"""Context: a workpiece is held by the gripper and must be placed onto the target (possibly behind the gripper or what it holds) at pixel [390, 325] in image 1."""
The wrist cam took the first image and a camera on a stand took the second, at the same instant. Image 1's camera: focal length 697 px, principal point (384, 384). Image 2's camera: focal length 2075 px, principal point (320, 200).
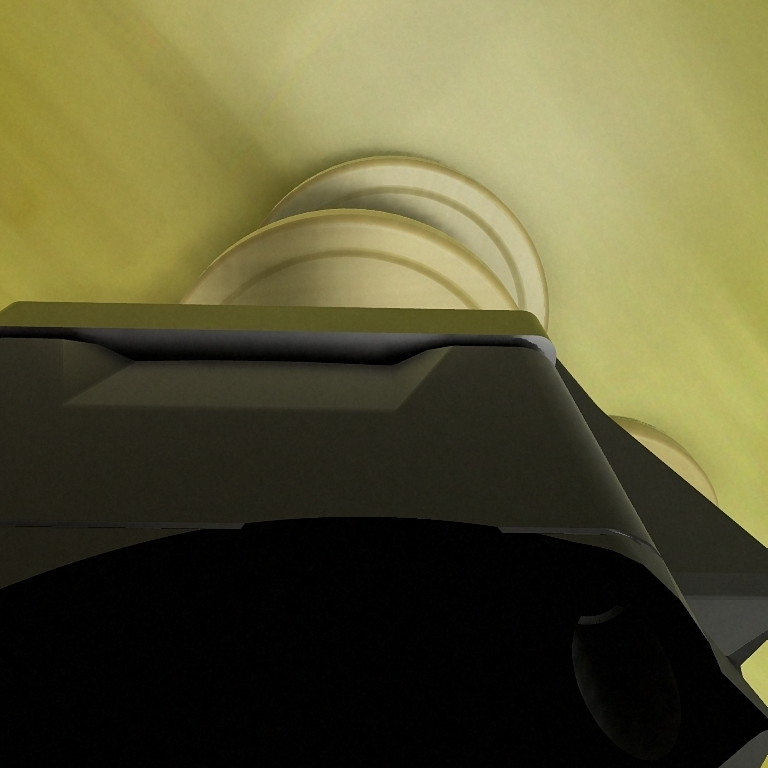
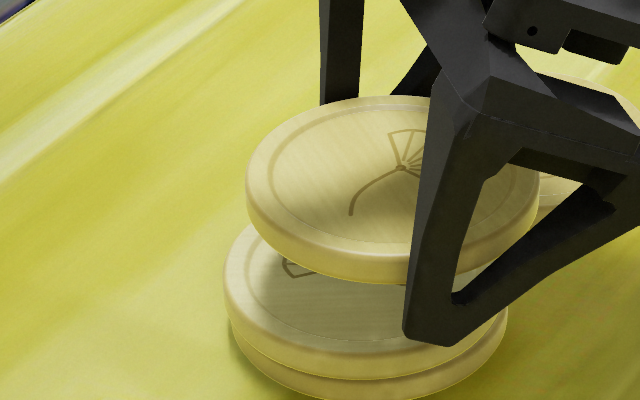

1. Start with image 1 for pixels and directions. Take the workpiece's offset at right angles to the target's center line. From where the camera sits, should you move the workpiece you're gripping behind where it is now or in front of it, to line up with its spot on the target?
In front
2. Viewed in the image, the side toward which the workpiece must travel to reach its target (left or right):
Right
